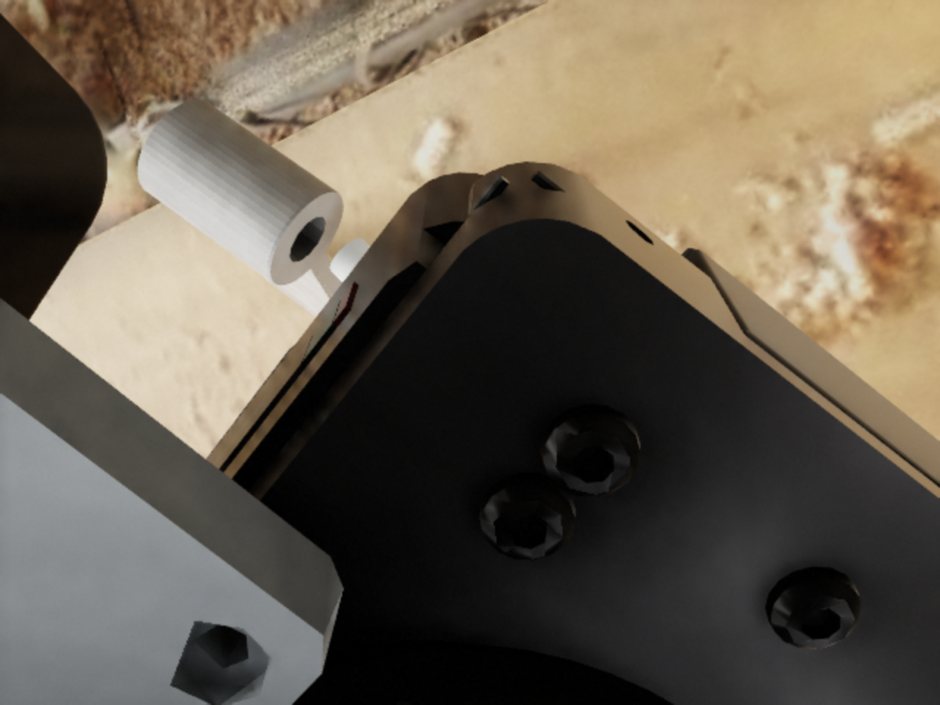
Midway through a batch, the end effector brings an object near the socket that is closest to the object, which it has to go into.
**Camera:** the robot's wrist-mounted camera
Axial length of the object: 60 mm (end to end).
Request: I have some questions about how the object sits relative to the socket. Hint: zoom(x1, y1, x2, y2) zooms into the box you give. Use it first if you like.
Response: zoom(260, 160, 410, 310)
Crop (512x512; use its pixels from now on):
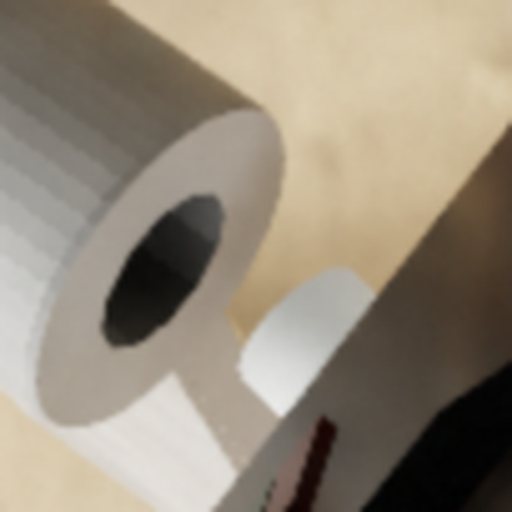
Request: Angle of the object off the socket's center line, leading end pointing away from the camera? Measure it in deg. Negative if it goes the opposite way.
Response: +1
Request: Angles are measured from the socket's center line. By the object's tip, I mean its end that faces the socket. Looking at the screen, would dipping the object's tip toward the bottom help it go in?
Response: Yes
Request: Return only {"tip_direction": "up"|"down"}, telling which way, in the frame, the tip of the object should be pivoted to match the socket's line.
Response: {"tip_direction": "down"}
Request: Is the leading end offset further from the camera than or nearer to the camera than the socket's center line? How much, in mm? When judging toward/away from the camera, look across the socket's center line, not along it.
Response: Further, 5 mm
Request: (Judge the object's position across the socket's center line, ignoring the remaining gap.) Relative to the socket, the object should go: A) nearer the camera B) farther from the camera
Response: A
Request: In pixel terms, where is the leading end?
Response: (297, 324)
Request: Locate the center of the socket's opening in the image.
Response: (164, 271)
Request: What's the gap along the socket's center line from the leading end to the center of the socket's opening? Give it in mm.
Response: 6 mm
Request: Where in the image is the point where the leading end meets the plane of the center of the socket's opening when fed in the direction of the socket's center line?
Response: (212, 264)
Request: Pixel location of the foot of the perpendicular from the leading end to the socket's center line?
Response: (250, 332)
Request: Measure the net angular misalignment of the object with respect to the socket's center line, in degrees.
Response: 10°
